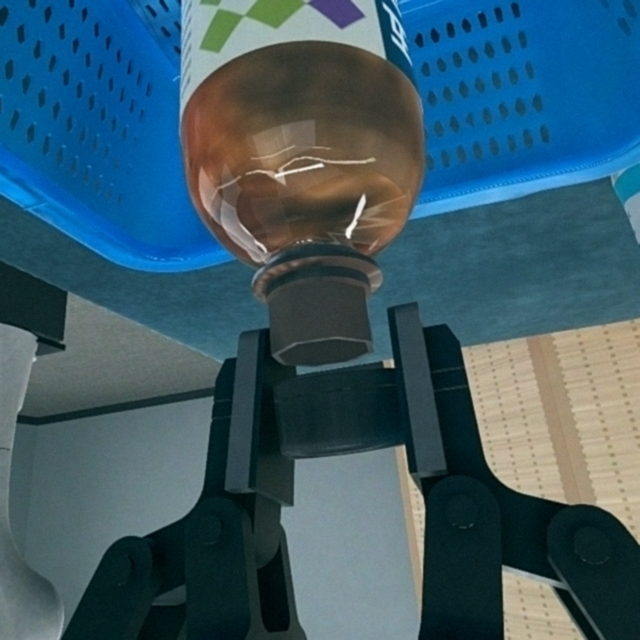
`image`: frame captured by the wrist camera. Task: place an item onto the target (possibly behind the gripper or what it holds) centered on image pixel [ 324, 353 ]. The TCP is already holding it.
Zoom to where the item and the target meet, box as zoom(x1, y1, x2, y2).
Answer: zoom(240, 250, 490, 500)
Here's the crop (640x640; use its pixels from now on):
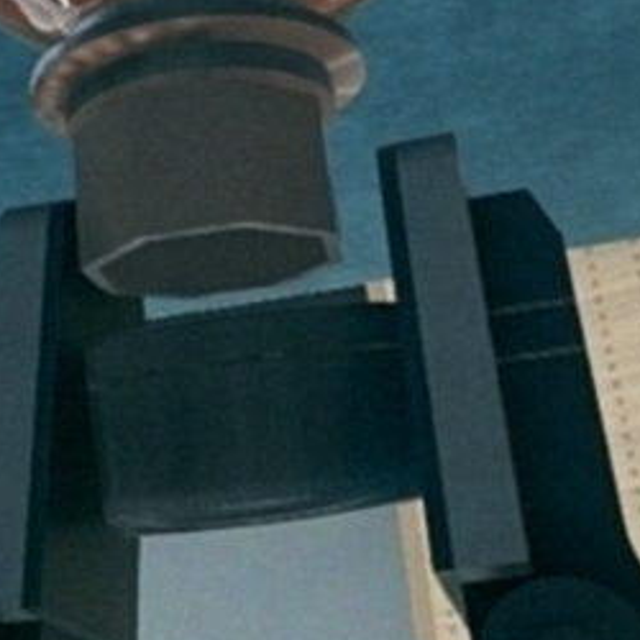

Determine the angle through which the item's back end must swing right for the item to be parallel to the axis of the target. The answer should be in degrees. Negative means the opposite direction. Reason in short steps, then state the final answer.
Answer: Leading end at (250, 328)
10 mm back along its center line: (265, 441)
If it were straight, that would be at (262, 440)
The difference has a component of 2.6 px right
At about 11.44 px/mm, that's 2.6 / 11.44 = 0.2 mm
Its back end leans asin(0.2 / 10) = 1° that way, so its leading end points left
Final answer: -1

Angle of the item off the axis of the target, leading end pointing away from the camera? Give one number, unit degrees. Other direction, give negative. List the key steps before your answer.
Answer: If it were straight, the item would be seen about 77° from end-on
It's seen about 85° from end-on
Its back end leans 85 - 77 = 8° away from the camera, so its leading end points toward the camera
Final answer: -8

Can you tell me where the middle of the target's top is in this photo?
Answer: (216, 264)

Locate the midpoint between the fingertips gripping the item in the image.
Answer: (251, 276)

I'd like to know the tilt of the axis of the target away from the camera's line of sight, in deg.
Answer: 74°

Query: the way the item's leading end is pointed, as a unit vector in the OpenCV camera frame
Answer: [-0.12, -0.97, 0.21]

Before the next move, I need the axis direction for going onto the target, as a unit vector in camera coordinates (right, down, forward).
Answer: [-0.09, -0.94, 0.34]

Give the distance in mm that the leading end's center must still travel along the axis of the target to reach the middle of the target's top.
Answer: 6.2 mm

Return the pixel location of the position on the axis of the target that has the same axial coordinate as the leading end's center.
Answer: (222, 331)

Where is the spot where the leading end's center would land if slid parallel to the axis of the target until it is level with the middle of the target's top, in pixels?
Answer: (243, 262)
